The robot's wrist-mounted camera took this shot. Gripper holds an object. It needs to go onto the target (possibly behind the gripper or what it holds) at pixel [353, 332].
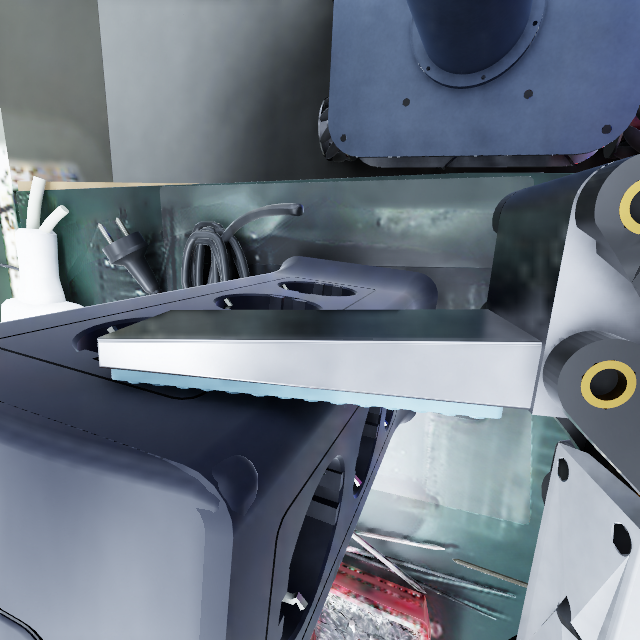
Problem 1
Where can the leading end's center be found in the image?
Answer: (346, 339)
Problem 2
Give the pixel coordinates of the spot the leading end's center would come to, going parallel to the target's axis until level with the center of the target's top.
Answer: (354, 332)
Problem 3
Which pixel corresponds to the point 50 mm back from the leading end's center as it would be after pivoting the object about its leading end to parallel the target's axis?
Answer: (315, 363)
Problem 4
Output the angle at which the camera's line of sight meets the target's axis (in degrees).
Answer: 24 degrees
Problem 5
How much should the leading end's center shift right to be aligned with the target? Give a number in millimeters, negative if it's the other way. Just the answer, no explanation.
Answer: -1.1
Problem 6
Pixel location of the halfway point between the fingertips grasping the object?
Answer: (106, 539)
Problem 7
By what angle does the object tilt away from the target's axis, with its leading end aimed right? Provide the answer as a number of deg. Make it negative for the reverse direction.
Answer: -4
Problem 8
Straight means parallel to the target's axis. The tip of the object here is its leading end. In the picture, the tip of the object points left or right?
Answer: left
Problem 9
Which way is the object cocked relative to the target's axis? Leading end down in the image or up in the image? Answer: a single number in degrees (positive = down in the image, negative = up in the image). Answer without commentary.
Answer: 3
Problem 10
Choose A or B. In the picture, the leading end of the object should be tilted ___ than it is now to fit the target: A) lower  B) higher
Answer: B
